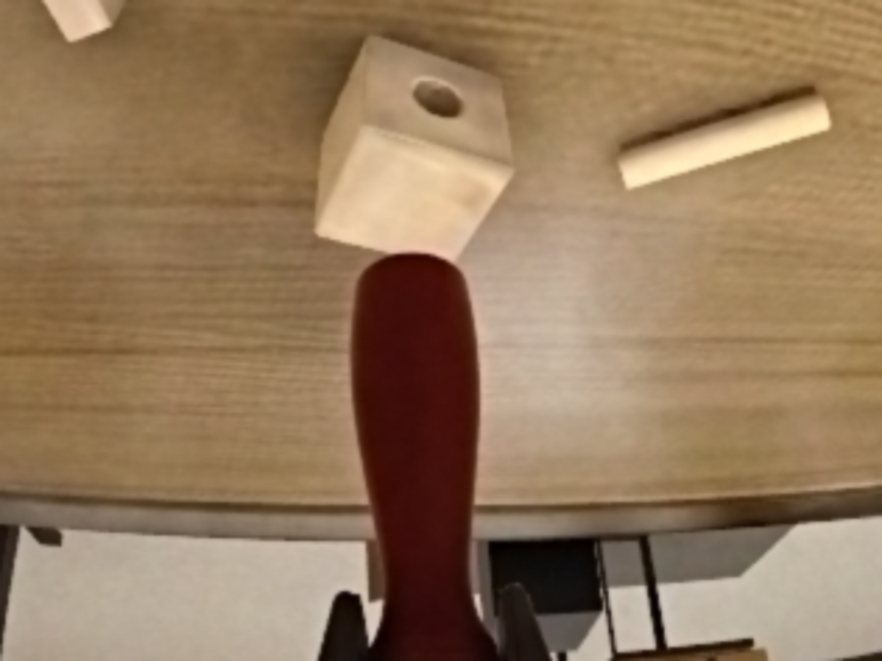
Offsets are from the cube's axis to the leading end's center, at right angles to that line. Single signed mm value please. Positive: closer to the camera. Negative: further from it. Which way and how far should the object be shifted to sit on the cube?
-8
